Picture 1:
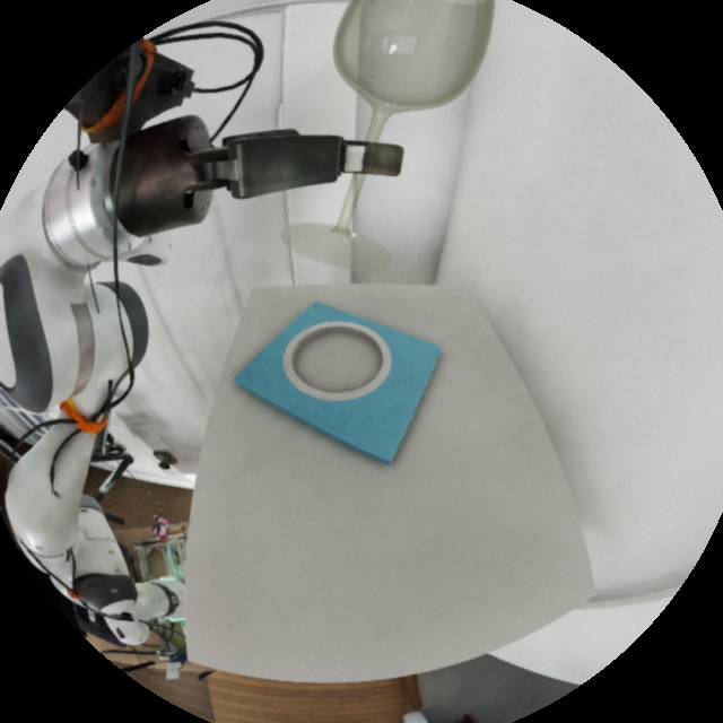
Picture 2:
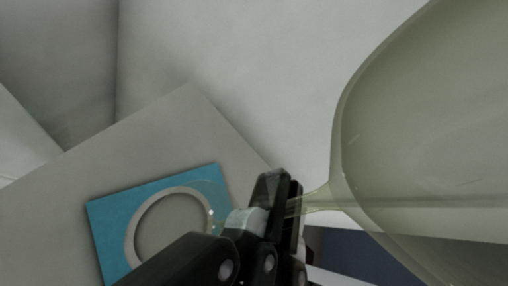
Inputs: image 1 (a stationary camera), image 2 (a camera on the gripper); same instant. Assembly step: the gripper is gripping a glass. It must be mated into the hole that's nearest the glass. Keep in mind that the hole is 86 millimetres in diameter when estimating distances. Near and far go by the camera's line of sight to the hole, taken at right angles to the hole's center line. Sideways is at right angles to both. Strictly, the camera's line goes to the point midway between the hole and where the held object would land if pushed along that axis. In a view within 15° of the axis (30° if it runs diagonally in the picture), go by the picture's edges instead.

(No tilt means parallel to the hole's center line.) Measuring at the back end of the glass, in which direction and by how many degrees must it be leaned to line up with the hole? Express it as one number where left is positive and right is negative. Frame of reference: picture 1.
+15°
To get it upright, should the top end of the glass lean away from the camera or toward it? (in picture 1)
toward
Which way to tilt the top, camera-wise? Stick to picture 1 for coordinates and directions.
Toward the camera.
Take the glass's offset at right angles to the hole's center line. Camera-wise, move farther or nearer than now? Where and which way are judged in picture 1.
Nearer
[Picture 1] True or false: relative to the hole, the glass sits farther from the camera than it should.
True
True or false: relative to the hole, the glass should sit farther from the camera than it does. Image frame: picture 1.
False
